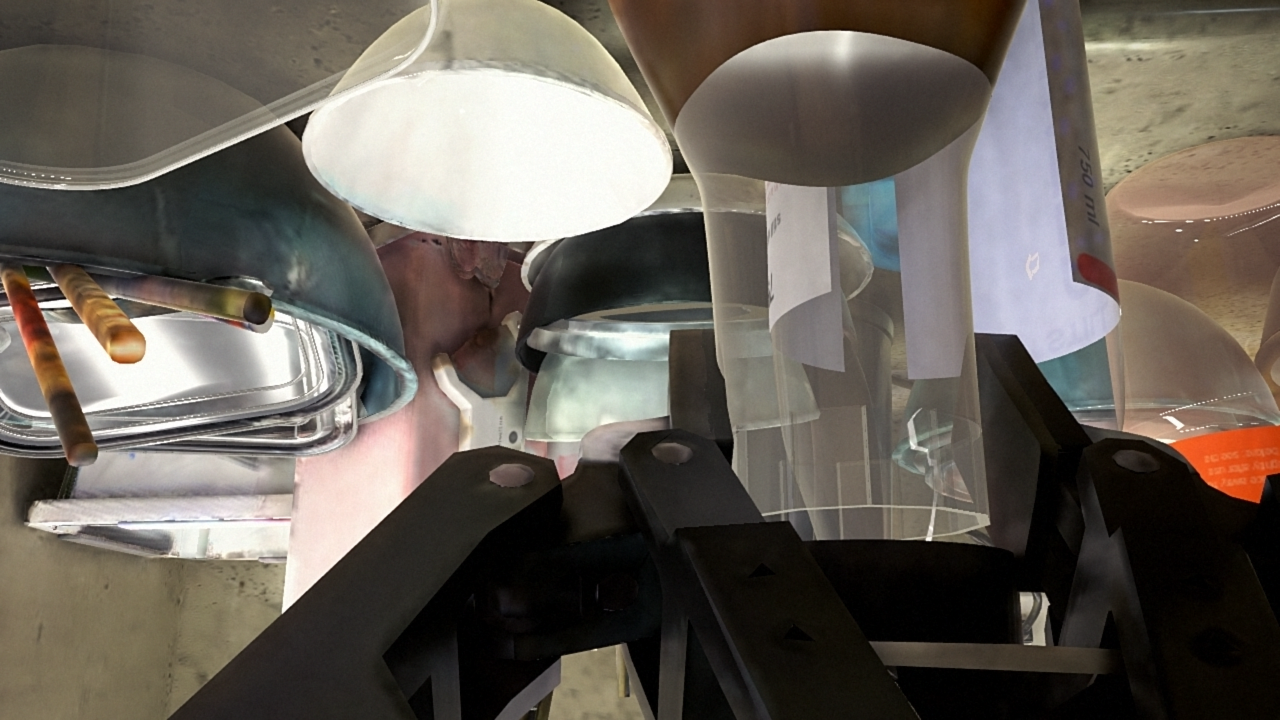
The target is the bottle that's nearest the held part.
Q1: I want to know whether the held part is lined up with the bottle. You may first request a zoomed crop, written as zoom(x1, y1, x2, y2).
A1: zoom(530, 170, 1080, 720)
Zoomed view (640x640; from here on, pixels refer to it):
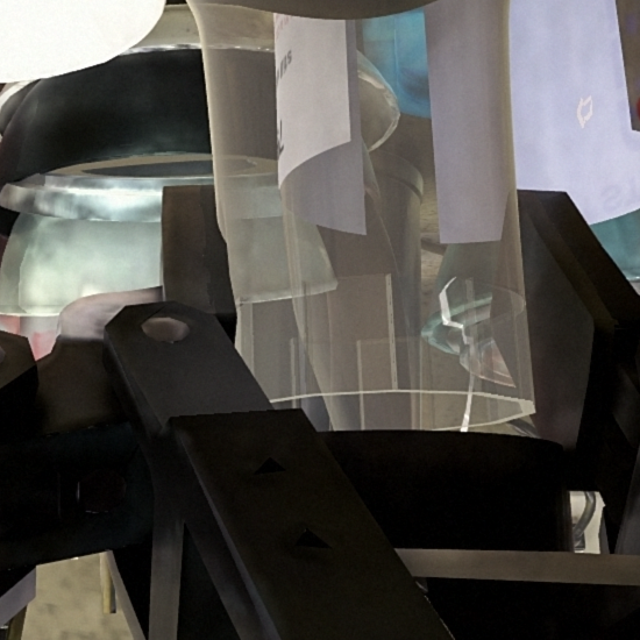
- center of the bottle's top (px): (376, 414)
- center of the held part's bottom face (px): (382, 450)
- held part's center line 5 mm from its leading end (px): (384, 493)
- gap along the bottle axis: 0.4 cm
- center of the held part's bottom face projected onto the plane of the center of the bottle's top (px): (381, 419)
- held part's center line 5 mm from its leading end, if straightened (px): (385, 493)
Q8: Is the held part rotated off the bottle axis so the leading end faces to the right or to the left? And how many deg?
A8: 1° right
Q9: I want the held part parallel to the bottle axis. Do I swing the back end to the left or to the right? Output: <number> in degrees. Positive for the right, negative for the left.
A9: +1
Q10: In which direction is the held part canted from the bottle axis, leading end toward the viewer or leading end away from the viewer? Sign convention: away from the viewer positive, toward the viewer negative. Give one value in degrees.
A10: -1
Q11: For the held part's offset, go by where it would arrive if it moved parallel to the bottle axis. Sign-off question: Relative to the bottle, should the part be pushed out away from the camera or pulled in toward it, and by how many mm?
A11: In toward the camera, 5 mm
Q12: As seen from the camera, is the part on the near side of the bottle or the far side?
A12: far
